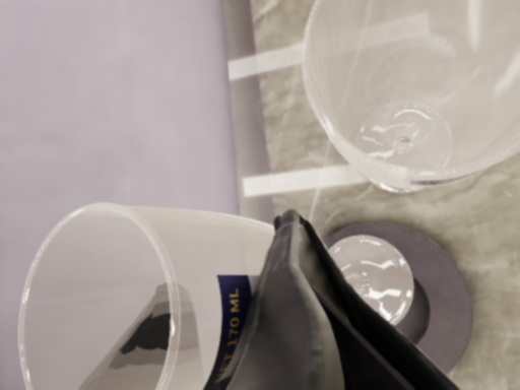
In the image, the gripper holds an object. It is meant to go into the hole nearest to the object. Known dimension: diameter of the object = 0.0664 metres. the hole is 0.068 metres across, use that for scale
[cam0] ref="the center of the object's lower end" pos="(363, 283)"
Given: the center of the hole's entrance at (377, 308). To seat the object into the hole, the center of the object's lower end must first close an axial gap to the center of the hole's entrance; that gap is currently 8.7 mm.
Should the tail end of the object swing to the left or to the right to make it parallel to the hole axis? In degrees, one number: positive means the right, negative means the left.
12
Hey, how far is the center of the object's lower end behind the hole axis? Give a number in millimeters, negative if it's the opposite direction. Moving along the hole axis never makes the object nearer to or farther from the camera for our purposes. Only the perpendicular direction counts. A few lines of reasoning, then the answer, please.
Leading end at (363, 283), hole at (377, 308)
Gap along the axis ≈ 8.7 mm
Pushed straight in, it lands at (363, 279)
Its miss has a component of 24.2 px toward the viewer
Scale that way ≈ 1.37 px/mm
Offset = 24.2 / 1.37 = 17.7 mm
=> -17.7
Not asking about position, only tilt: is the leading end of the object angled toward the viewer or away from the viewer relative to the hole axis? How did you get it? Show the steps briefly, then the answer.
Leading end at (363, 283)
50 mm back along its center line: (341, 285)
If it were straight, that would be at (356, 305)
The difference has a component of 14.4 px toward the viewer
At about 1.69 px/mm, that's 14.4 / 1.69 = 8.5 mm
Its tail end leans asin(8.5 / 50) = 10° that way, so its leading end points away from the viewer
=> away
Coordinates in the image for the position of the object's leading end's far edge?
(352, 330)
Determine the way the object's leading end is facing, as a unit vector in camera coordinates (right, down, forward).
[0.49, 0.17, 0.86]
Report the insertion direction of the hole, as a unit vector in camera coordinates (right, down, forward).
[0.33, -0.04, 0.94]
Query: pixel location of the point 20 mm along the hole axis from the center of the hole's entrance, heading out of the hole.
(376, 318)
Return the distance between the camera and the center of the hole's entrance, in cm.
29.4 cm
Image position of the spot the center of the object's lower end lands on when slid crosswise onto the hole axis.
(377, 312)
